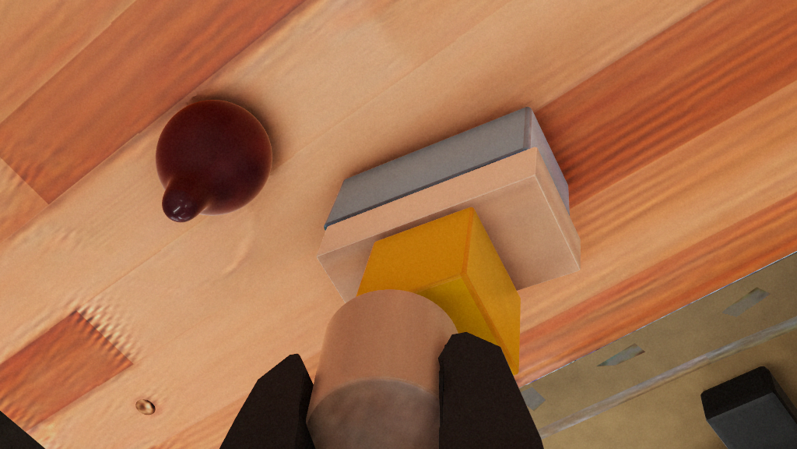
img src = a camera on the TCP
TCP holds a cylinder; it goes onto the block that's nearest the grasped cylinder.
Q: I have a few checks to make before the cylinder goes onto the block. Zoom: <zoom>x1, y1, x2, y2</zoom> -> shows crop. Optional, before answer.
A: <zoom>190, 19, 620, 449</zoom>
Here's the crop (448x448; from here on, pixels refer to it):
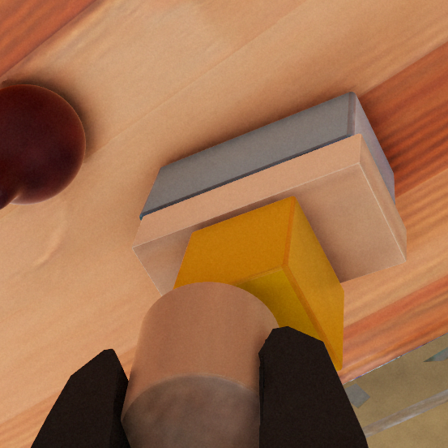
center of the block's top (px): (254, 338)
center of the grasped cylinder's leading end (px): (210, 341)
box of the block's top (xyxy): [164, 264, 344, 405]
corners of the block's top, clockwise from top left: (164, 305), (286, 264), (344, 371), (226, 405)
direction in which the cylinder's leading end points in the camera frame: [0.05, -0.46, 0.89]

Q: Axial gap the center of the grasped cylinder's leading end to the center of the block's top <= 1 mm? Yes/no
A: no
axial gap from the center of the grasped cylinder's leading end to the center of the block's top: 7 mm
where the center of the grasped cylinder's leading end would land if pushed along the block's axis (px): (215, 320)

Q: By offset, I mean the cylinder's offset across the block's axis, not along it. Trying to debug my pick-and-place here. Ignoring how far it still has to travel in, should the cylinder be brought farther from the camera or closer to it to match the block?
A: Farther

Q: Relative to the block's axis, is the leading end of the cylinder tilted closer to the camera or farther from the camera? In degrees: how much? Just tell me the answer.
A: farther, 4°

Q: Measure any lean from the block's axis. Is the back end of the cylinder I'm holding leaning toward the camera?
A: Yes.

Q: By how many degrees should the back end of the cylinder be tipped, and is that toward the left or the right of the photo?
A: 5°, toward the left.

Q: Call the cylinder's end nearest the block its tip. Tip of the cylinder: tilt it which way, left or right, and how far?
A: 5° to the right

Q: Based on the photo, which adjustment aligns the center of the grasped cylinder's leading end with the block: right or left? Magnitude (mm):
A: right, 9 mm

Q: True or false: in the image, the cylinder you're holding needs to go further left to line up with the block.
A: False
